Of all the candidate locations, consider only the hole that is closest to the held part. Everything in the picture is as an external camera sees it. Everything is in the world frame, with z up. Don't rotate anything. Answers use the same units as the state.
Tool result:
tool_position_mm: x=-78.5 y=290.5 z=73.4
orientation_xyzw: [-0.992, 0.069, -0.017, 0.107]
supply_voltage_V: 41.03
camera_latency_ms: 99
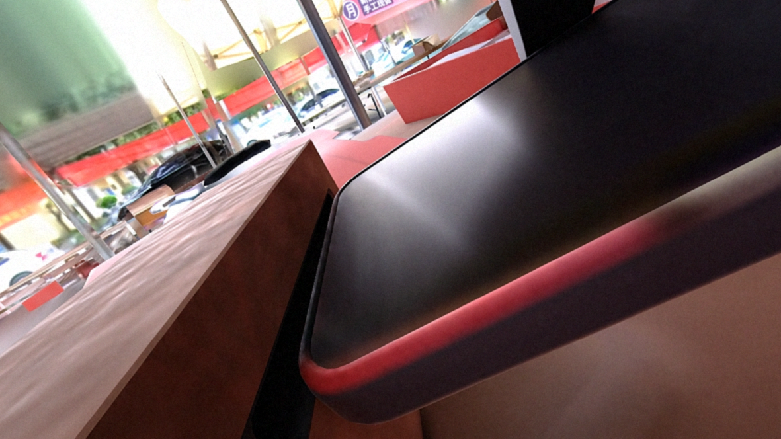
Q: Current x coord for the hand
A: -78.5 mm
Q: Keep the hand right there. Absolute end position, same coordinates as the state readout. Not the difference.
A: x=-78.5 y=290.5 z=73.4
